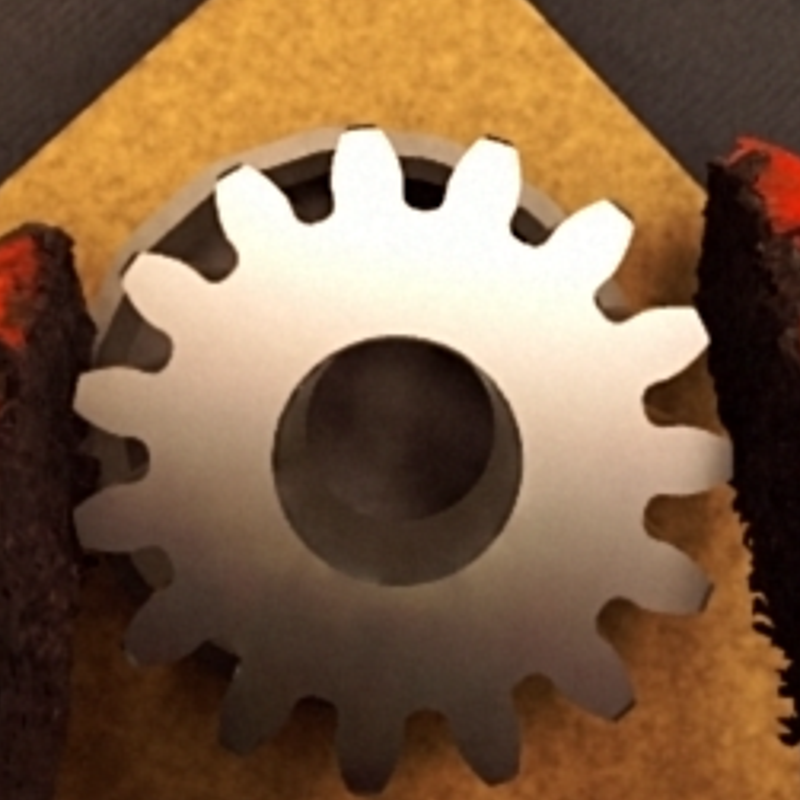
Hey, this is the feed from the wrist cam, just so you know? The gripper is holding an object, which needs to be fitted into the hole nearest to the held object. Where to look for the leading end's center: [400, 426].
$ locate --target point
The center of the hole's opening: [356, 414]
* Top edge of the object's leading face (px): [399, 160]
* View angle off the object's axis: 4.9°
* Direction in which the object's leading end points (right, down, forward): [0.05, 0.01, 1.00]

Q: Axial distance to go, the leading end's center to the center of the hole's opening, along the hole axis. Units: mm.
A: Unclear when looking along the axis: probably 0 to 9 mm. A side view would settle it.
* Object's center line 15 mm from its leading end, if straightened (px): [403, 436]
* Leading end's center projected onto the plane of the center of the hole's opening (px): [399, 424]

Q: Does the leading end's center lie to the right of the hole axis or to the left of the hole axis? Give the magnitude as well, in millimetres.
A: 4 mm right

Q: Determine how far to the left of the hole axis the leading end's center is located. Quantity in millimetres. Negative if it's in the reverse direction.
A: -4

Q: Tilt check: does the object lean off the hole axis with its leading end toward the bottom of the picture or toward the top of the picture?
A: Up

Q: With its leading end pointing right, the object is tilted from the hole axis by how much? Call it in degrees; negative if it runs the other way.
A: +1.2

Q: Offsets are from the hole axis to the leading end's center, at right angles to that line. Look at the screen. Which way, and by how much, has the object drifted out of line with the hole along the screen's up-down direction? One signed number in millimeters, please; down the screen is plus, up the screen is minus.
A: +1 mm
